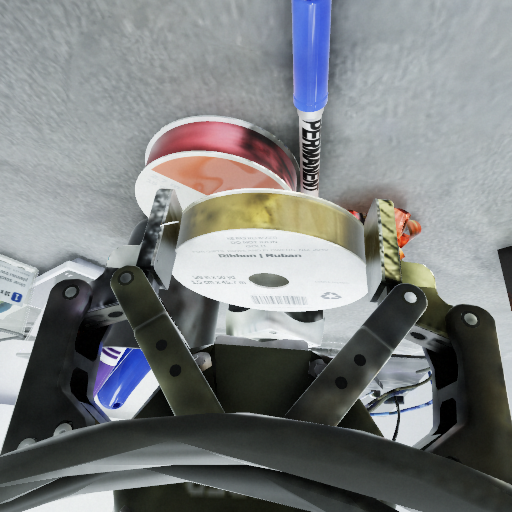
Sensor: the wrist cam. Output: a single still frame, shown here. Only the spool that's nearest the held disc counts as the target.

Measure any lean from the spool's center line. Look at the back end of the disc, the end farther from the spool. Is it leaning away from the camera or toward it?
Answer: Away

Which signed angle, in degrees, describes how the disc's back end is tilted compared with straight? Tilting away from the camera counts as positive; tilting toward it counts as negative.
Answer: +2°

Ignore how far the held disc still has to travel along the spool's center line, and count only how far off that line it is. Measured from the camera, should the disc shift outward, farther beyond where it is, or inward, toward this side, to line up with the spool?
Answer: Outward

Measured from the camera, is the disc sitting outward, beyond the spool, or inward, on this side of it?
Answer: Inward

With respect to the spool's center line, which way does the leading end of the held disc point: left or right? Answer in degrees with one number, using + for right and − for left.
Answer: 0

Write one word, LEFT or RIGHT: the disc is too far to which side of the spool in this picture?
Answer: RIGHT
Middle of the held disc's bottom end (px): (270, 244)
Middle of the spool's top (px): (217, 211)
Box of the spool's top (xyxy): [135, 153, 299, 250]
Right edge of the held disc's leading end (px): (362, 257)
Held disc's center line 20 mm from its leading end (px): (266, 279)
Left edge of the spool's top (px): (134, 199)
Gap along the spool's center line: 29.1 mm
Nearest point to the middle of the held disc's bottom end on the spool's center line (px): (209, 253)
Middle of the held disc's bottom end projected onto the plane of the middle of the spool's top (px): (274, 199)
